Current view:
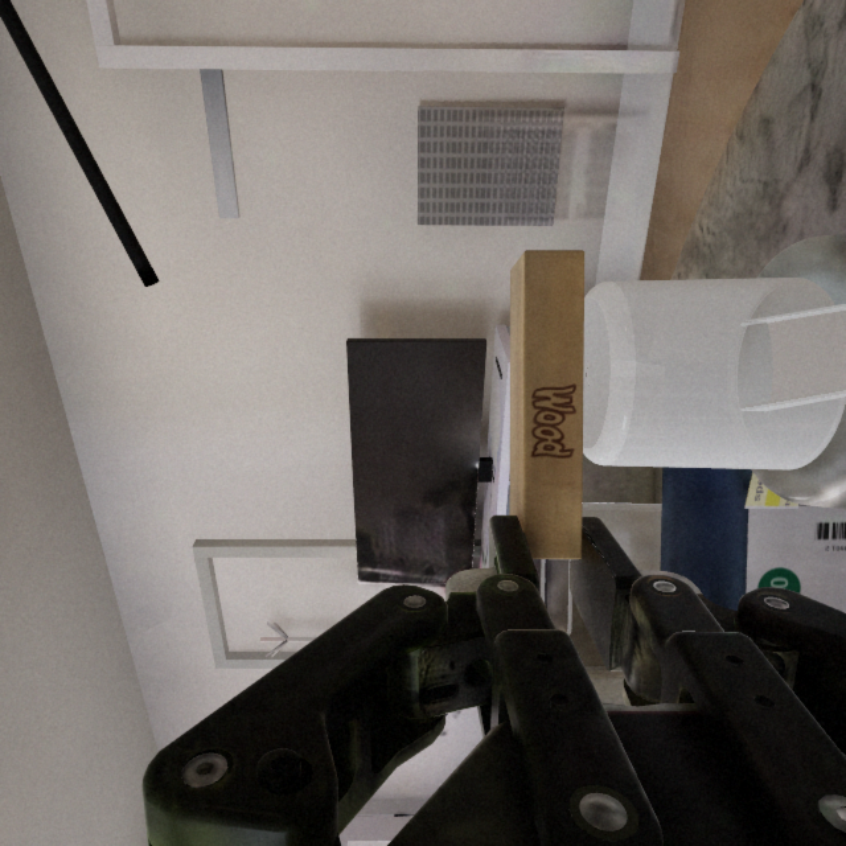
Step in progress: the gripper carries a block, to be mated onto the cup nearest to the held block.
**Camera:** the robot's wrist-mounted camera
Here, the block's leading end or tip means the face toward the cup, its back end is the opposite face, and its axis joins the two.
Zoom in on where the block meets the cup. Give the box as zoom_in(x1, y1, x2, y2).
zoom_in(210, 240, 720, 750)
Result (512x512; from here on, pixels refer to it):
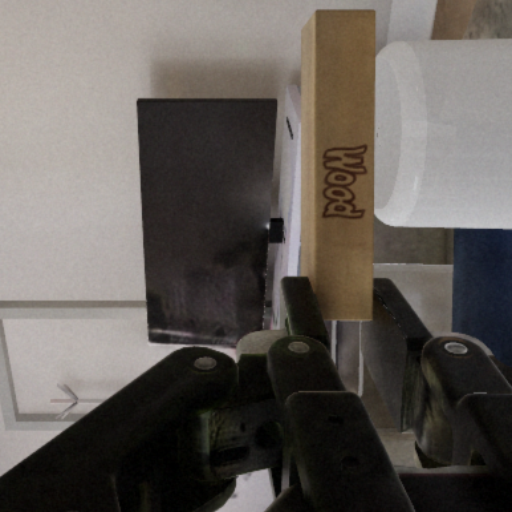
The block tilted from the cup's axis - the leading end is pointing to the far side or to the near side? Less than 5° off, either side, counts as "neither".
neither
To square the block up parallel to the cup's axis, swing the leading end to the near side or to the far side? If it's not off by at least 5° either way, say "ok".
ok
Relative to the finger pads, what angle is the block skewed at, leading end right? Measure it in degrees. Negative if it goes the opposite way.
+89
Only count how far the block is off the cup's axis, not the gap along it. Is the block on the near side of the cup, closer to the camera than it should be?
No
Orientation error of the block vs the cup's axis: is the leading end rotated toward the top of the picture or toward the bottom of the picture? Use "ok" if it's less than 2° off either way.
ok
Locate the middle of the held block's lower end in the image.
(362, 165)
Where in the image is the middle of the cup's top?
(378, 134)
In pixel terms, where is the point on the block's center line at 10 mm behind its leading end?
(324, 166)
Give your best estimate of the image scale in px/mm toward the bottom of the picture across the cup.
4.1
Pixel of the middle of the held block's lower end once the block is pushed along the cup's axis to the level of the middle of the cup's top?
(368, 165)
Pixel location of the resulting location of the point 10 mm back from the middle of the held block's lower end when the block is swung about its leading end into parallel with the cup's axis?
(324, 165)
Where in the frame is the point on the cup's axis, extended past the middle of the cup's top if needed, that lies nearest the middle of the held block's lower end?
(372, 134)
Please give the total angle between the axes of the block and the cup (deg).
1
